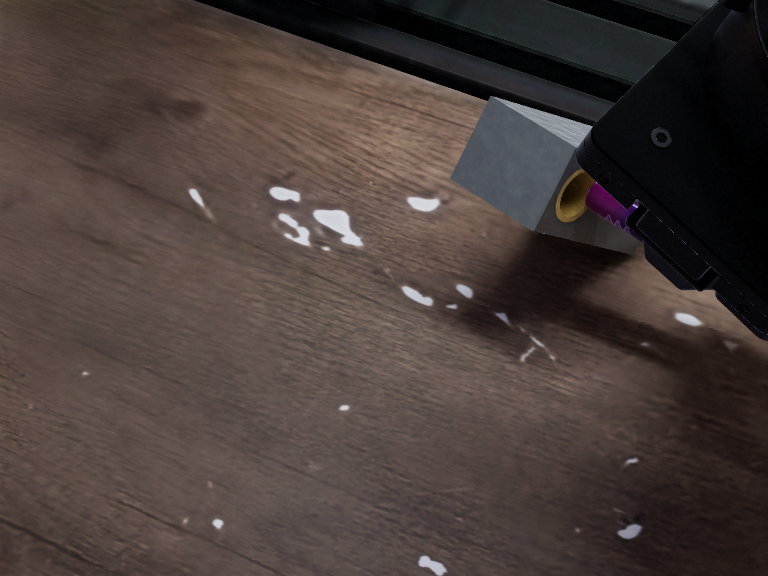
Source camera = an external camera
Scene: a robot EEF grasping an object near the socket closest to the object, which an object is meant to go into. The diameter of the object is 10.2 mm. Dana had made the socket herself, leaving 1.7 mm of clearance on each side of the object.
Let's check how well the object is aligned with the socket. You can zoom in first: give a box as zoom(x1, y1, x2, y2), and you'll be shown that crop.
zoom(540, 150, 650, 260)
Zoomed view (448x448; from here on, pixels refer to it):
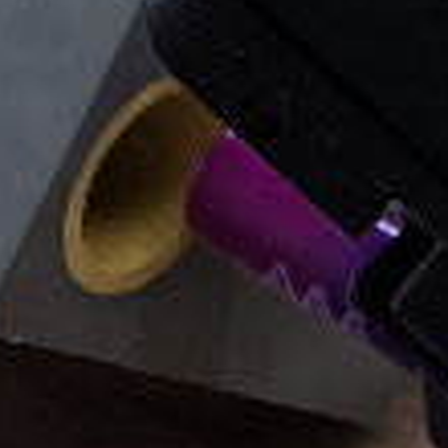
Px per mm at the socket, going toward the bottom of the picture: 15.1
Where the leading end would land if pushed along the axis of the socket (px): (213, 159)
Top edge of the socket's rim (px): (206, 94)
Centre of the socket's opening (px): (152, 181)
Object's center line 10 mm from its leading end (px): (342, 240)
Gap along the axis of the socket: 0.9 mm
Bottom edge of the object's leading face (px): (182, 230)
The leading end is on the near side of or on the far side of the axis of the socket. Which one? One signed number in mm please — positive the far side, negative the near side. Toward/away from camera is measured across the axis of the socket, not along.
5.0
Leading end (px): (223, 165)
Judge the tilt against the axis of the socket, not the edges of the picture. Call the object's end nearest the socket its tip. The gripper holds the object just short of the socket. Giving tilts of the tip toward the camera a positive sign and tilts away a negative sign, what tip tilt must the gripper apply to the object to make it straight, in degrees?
-11°
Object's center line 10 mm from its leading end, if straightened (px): (332, 232)
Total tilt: 11°
